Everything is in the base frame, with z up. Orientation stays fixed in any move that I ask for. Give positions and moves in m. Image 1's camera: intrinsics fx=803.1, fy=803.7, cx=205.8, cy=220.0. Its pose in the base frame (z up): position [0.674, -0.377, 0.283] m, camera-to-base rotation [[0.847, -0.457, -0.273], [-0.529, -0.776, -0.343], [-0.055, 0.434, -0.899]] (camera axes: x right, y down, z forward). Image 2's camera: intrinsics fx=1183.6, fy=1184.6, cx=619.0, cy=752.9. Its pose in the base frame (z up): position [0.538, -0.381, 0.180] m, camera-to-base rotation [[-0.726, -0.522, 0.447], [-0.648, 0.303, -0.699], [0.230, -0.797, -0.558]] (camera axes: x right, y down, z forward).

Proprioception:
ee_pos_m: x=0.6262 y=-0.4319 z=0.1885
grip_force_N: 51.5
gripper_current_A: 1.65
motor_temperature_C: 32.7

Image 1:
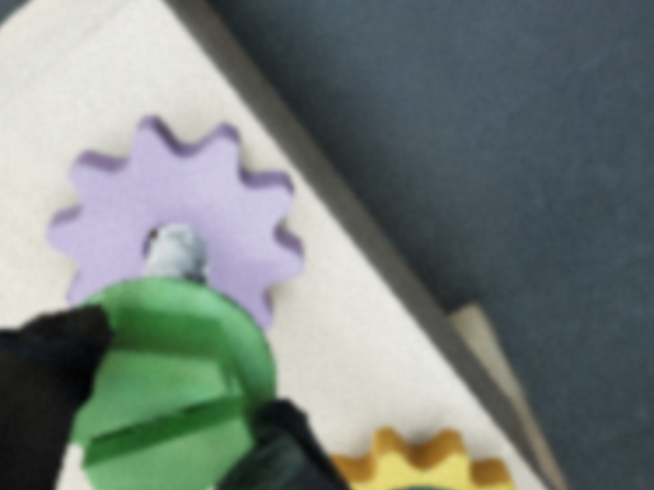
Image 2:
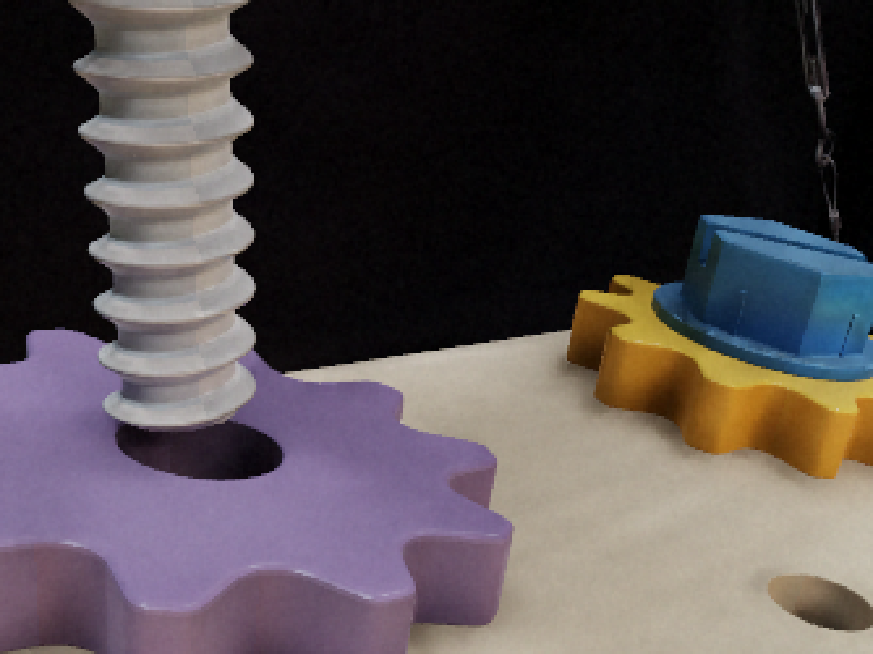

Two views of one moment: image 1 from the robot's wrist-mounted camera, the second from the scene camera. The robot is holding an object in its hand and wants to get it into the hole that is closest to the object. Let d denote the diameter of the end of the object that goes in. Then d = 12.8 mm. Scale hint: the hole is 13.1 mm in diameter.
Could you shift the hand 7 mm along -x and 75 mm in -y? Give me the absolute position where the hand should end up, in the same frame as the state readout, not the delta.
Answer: x=0.6192 y=-0.5069 z=0.1885

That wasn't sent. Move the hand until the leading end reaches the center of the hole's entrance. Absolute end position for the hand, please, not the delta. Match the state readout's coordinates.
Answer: x=0.6242 y=-0.4333 z=0.1865
